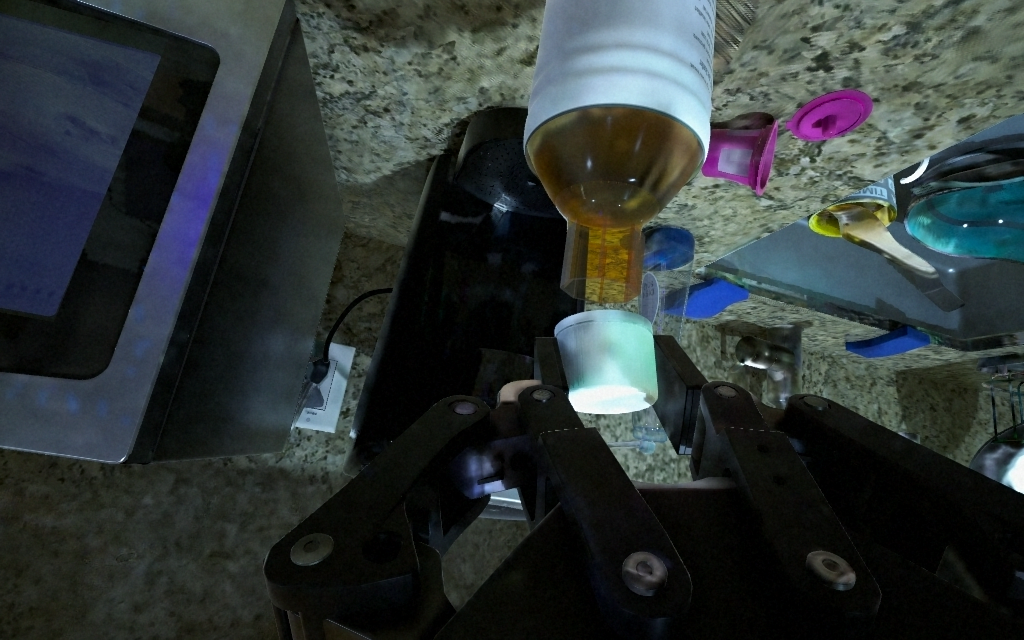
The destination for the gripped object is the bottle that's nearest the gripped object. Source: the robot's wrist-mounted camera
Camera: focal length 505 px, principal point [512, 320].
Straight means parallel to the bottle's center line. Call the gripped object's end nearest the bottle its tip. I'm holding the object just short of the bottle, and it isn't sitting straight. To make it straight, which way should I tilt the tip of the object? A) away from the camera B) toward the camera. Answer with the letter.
B
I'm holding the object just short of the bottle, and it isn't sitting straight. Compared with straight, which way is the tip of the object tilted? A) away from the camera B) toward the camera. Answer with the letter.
A
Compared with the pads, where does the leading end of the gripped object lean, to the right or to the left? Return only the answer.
Right
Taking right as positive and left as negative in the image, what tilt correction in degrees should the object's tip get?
7°
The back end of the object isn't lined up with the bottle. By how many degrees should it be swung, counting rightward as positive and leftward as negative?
-7°
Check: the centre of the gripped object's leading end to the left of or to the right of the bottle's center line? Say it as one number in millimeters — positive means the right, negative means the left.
+2
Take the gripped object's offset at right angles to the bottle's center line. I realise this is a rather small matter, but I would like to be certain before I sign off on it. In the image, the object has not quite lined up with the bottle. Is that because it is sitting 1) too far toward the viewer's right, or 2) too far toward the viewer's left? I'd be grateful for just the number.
1
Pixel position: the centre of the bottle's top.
[599, 291]
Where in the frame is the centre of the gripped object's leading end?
[602, 329]
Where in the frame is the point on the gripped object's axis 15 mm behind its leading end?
[603, 372]
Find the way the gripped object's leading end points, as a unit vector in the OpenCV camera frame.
[0.04, -0.91, 0.42]
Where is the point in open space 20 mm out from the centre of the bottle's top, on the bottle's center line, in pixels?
[593, 348]
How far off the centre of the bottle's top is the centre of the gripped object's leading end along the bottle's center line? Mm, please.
13 mm
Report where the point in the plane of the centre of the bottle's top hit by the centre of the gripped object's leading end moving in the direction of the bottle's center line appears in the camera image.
[606, 291]
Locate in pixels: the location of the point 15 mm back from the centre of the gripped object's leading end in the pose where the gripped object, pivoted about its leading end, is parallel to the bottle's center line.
[597, 374]
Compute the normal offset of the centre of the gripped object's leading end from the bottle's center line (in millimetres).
2
